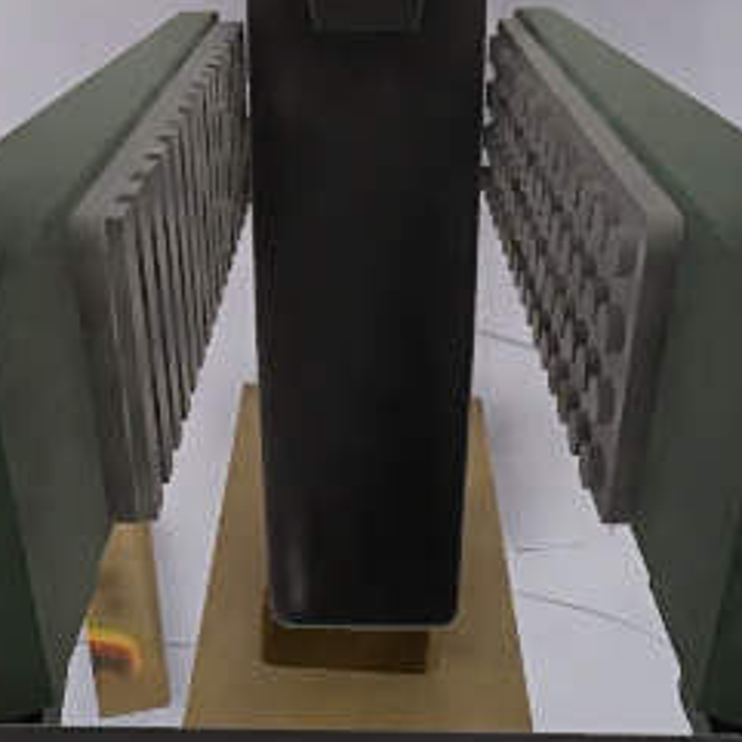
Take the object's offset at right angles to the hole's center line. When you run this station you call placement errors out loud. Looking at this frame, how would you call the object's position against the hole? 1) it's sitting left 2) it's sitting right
2
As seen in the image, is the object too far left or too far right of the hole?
Too far right
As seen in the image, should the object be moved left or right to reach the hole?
Left
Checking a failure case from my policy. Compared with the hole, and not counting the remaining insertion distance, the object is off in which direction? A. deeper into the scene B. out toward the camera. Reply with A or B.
B
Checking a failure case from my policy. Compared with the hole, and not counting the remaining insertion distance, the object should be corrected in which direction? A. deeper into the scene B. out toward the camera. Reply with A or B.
A
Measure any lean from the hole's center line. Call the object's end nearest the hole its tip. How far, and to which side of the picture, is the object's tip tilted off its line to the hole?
4.1° to the right
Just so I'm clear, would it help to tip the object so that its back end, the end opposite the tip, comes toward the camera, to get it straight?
Yes
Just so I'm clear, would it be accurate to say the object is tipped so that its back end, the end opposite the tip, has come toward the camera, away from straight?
No
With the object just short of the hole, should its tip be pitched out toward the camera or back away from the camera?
Back away from the camera
